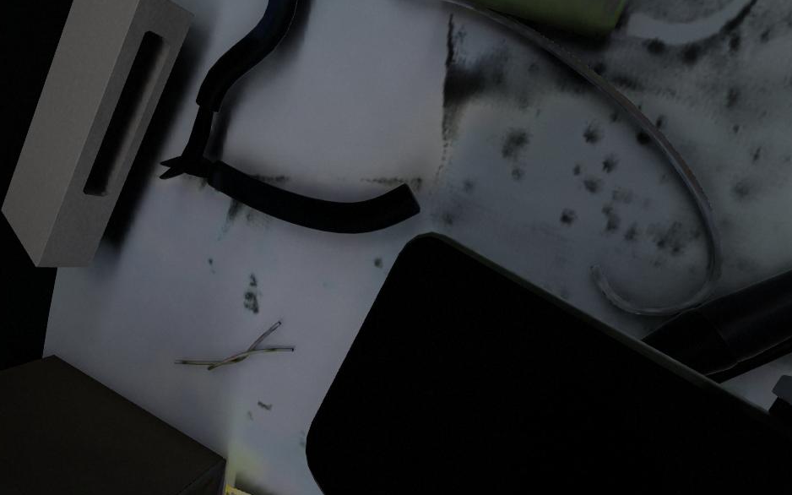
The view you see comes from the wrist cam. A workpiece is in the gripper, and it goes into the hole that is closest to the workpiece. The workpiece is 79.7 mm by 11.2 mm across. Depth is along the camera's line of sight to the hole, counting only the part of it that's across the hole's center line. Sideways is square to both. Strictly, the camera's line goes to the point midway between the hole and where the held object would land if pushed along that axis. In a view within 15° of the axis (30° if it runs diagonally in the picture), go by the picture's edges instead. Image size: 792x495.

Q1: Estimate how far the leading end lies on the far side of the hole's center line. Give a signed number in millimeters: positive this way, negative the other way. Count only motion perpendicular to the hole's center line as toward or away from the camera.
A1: +2
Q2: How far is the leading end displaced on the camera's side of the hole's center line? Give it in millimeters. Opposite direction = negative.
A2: -2
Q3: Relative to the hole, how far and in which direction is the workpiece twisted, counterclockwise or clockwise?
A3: It's twisted 3° clockwise.
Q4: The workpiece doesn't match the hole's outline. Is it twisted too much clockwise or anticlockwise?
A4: clockwise
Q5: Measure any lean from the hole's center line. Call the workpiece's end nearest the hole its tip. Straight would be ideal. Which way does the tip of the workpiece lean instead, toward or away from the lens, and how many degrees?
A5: Away from the lens, 17°
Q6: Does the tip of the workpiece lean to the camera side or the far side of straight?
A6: It leans to the far side, by 17°.
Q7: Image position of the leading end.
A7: (363, 341)
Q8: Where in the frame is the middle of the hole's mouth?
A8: (126, 119)
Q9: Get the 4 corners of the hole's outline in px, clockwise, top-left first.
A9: (146, 28), (172, 42), (108, 197), (81, 193)
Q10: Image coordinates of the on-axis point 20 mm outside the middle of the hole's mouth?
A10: (146, 139)
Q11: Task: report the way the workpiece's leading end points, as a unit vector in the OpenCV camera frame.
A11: [-0.60, -0.41, 0.68]
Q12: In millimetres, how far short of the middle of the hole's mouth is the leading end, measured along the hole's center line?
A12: 154 mm
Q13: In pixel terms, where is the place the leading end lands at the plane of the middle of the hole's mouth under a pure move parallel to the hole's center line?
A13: (130, 121)
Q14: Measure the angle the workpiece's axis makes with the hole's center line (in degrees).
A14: 17 degrees
